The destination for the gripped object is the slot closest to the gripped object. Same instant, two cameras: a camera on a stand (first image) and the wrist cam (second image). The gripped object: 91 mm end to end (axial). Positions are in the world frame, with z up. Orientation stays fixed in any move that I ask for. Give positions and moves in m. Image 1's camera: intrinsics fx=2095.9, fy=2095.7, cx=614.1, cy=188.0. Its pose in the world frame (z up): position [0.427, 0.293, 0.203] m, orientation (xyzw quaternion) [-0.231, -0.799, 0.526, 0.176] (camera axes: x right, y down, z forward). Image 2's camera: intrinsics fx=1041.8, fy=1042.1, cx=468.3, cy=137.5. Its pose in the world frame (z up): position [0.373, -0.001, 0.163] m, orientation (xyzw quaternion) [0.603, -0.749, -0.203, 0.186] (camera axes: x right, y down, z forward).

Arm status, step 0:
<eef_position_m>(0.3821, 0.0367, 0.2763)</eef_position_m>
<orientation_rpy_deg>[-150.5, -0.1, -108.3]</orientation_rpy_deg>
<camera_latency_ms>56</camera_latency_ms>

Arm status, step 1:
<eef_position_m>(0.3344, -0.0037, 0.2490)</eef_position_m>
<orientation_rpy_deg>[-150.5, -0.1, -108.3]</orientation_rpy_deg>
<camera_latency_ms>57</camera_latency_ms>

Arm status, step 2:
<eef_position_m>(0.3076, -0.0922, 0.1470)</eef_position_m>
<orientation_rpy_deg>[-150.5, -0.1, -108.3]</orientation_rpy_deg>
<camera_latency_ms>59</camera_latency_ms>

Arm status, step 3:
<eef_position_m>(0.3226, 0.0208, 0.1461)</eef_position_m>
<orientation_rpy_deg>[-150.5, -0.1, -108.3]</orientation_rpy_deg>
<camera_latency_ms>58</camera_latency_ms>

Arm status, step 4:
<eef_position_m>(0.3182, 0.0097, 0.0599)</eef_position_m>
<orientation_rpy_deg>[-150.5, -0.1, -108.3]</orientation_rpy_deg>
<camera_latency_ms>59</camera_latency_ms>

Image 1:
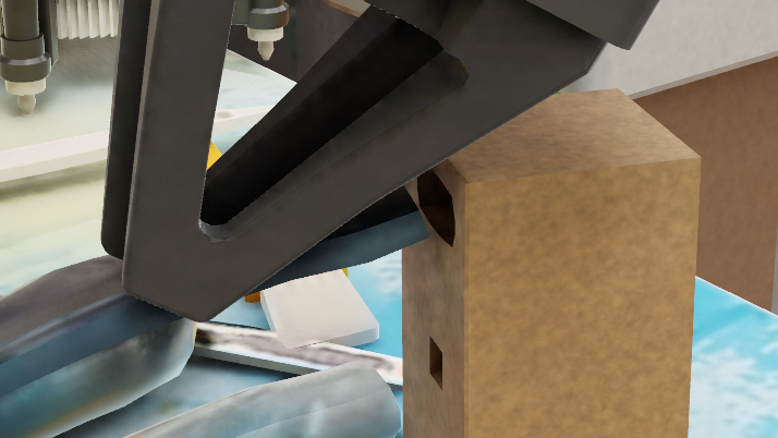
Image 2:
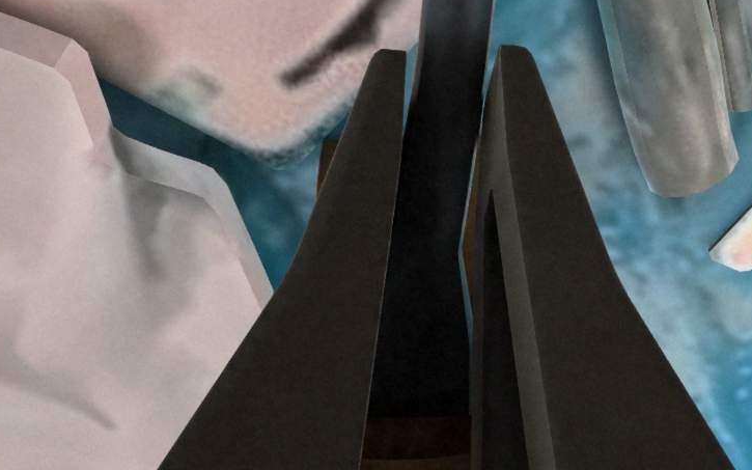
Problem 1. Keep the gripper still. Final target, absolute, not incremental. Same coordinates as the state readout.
(0.3182, 0.0097, 0.0599)
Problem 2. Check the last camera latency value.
59 ms
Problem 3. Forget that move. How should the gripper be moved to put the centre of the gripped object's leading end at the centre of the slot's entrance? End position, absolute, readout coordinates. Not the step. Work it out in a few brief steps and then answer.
Now at (0.3182, 0.0097, 0.0599)
Move by (-0.0035, 0.0003, 0.0001)
x: 0.3182 - 0.0035 = 0.3147
y: 0.0097 + 0.0003 = 0.0100
z: 0.0599 + 0.0001 = 0.0600
Answer: (0.3147, 0.0100, 0.0600)
